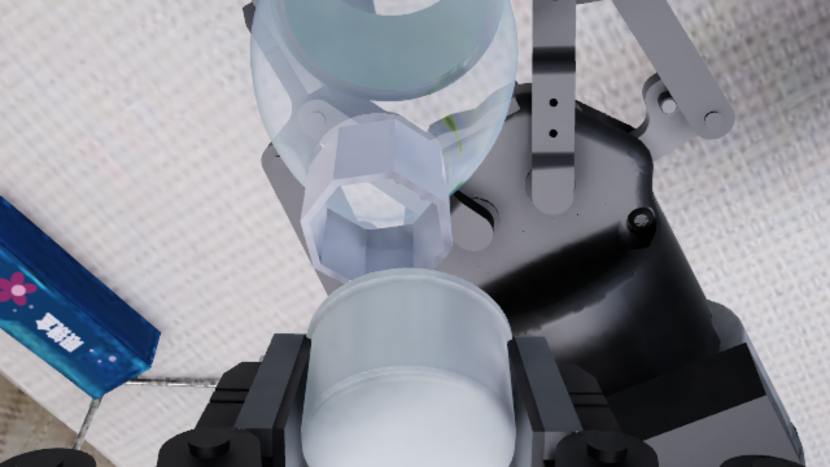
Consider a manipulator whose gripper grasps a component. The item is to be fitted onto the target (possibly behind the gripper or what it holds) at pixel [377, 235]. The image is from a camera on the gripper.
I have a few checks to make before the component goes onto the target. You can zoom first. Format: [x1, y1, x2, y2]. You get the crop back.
[190, 37, 620, 467]
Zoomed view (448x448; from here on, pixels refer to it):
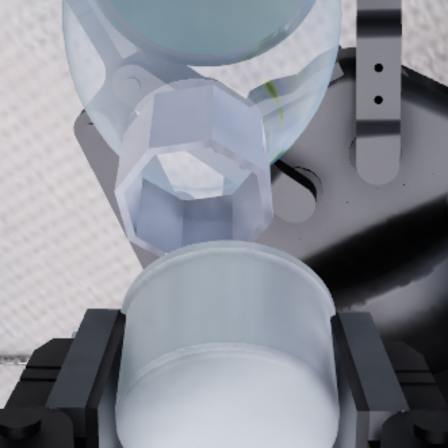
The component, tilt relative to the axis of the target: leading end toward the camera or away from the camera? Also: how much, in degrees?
toward, 1°
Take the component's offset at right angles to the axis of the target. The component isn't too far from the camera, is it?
Yes, it is.
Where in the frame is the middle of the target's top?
[194, 206]
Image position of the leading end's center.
[228, 322]
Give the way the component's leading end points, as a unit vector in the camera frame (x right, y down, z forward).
[0.00, -0.61, 0.79]
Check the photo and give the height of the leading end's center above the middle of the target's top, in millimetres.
18.3 mm
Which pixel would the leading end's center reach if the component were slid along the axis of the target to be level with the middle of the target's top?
[228, 248]
